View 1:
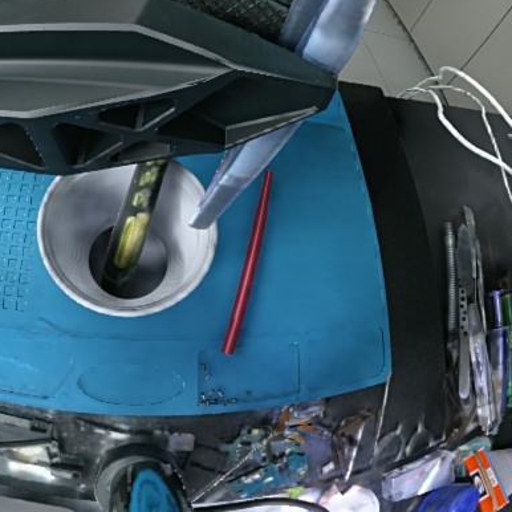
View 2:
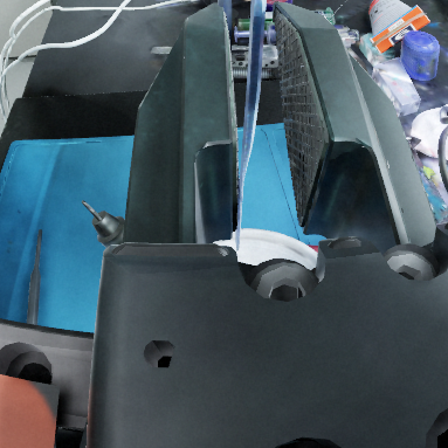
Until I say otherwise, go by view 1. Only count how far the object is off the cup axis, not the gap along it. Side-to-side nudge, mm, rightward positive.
-26.3 mm
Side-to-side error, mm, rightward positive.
26.3 mm
